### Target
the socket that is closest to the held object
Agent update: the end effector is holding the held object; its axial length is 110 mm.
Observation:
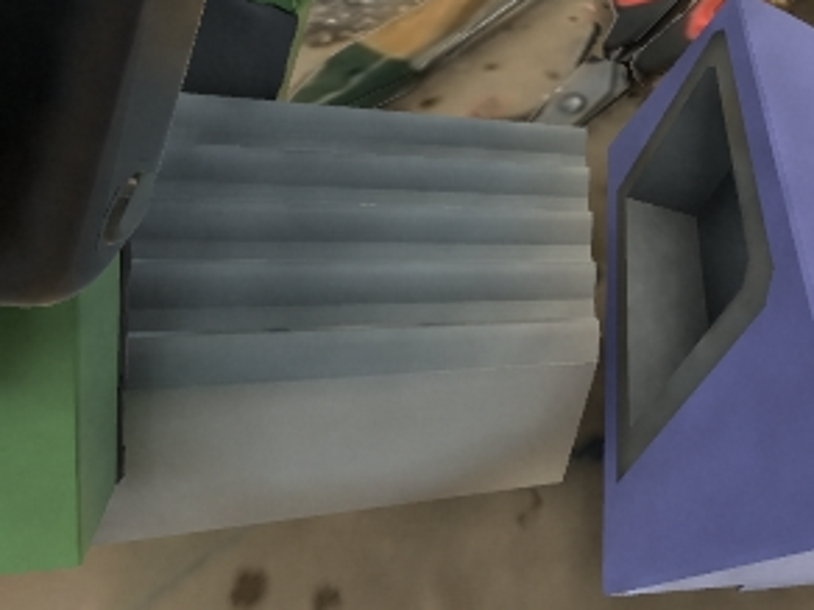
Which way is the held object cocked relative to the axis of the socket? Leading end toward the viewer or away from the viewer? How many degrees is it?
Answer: Toward, 10°
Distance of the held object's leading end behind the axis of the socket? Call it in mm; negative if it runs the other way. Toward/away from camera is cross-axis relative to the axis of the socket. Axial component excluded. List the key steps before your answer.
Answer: Leading end at (574, 292), socket at (675, 229)
Gap along the axis ≈ 8.1 mm
Pushed straight in, it lands at (623, 301)
Its miss has a component of 34.4 px away from the viewer
Scale that way ≈ 3.11 px/mm
Offset = 34.4 / 3.11 = 11.1 mm
So: 11.1
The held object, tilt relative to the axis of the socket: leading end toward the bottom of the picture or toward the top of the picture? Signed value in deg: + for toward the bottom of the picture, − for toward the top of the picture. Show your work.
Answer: Leading end at (574, 292)
50 mm back along its center line: (136, 300)
If it were straight, that would be at (135, 211)
The difference has a component of 100.9 px toward the bottom of the picture
At about 10.1 px/mm, that's 100.9 / 10.1 = 10.0 mm
Its rear end leans asin(10.0 / 50) = 12° that way, so its leading end points toward the top of the picture
So: -12
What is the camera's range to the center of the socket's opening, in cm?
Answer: 8.1 cm
